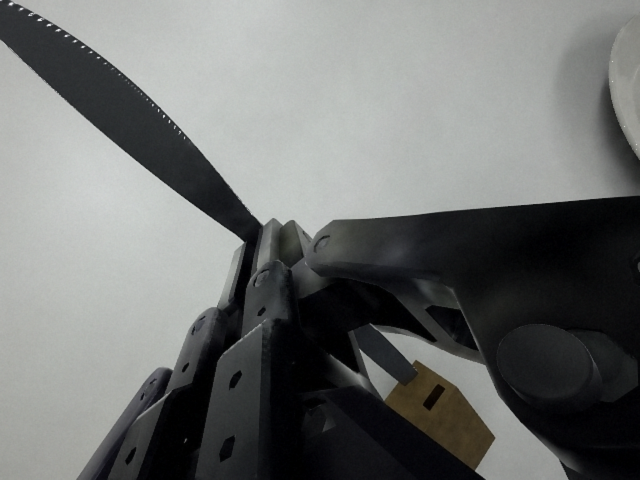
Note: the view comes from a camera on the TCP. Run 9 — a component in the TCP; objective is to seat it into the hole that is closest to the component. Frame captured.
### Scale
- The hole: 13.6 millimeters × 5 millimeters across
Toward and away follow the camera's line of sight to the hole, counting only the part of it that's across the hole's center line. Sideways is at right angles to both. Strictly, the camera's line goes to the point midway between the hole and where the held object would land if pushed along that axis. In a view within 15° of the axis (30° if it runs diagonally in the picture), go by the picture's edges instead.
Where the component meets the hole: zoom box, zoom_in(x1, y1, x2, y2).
zoom_in(360, 310, 470, 420)
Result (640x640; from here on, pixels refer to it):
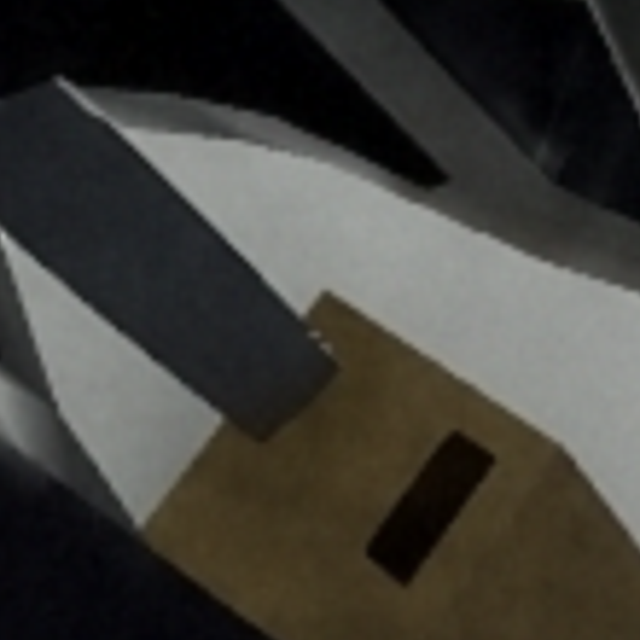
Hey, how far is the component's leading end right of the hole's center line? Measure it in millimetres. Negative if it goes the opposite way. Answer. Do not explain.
-2.8
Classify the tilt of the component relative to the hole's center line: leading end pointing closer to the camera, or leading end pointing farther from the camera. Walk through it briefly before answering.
If it were straight, the component would be seen about 38° from end-on
It's seen about 41° from end-on
Its rear end leans 41 - 38 = 3° farther from the camera, so its leading end points closer to the camera
Final answer: closer
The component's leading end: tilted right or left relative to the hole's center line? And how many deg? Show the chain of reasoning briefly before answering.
Leading end at (294, 396)
30 mm back along its center line: (93, 212)
If it were straight, that would be at (124, 198)
The difference has a component of 33.1 px left
At about 12.33 px/mm, that's 33.1 / 12.33 = 2.7 mm
Its rear end leans asin(2.7 / 30) = 5° that way, so its leading end points right
Final answer: 5 deg right
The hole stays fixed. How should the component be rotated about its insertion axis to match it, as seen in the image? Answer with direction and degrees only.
counterclockwise 15 degrees
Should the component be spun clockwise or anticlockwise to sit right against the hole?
anticlockwise
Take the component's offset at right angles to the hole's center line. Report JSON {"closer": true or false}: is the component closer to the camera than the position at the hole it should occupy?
{"closer": false}
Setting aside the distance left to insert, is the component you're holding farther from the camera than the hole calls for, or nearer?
Farther
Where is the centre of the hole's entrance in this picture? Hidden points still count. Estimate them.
(429, 505)
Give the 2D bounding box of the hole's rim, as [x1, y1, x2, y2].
[361, 426, 498, 588]
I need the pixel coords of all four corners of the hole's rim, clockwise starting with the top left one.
(452, 426), (498, 458), (405, 588), (361, 551)
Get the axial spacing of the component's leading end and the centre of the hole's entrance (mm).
12.0
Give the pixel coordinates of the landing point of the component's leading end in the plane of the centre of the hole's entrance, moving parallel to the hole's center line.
(355, 467)
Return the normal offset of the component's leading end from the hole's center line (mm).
7.7
